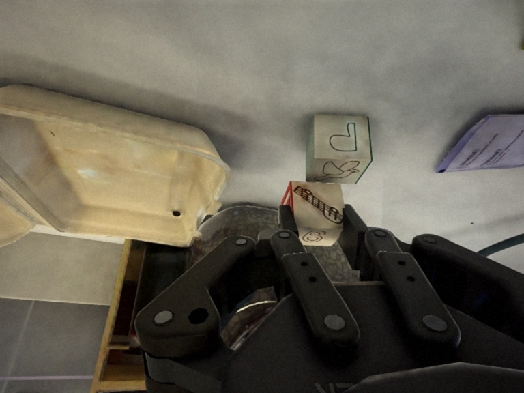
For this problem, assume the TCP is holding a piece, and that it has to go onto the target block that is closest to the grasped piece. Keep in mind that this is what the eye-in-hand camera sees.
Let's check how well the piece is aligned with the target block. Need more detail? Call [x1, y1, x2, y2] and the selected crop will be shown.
[240, 120, 420, 300]
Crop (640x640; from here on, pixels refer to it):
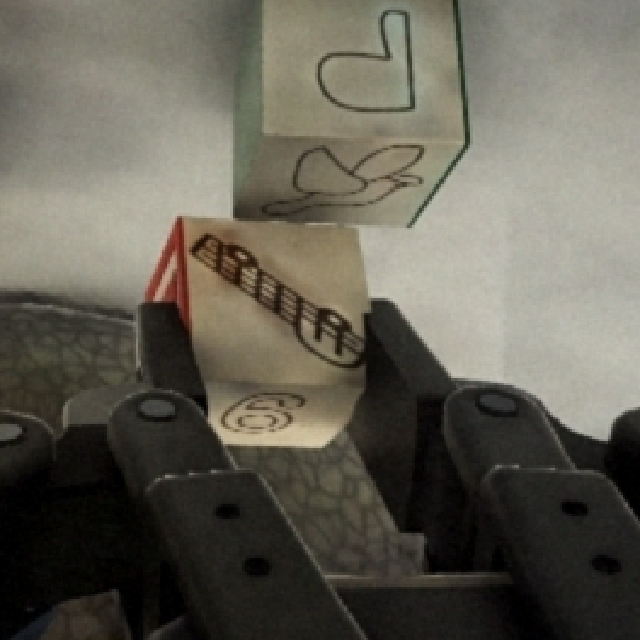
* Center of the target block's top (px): (341, 185)
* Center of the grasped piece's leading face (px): (245, 262)
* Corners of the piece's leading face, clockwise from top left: (176, 214), (358, 225), (304, 303), (145, 294)
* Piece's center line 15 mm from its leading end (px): (252, 339)
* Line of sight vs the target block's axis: 62°
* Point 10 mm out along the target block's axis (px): (345, 241)
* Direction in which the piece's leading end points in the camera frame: [0.00, -0.88, 0.47]
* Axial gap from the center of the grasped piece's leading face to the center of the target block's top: 6 mm
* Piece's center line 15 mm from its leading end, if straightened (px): (246, 342)
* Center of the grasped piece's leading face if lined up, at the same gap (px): (343, 219)
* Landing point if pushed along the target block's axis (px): (245, 230)

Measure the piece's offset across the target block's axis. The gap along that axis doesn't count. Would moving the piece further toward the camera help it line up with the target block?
Yes

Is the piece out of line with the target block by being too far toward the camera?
No

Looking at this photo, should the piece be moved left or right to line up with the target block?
It should be moved right.

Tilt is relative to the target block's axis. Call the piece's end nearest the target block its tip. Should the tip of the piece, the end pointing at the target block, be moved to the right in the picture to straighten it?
Yes

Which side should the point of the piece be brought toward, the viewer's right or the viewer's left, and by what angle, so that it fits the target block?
The viewer's right, 4°

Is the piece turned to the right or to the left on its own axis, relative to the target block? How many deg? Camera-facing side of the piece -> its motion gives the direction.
6° right

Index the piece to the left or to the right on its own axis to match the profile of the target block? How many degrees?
6° left

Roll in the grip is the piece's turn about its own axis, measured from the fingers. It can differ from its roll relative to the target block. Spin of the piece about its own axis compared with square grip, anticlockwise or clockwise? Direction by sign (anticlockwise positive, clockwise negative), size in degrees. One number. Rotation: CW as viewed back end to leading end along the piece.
-7

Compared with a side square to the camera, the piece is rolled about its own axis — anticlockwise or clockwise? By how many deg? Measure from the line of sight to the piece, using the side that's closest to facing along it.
17° clockwise
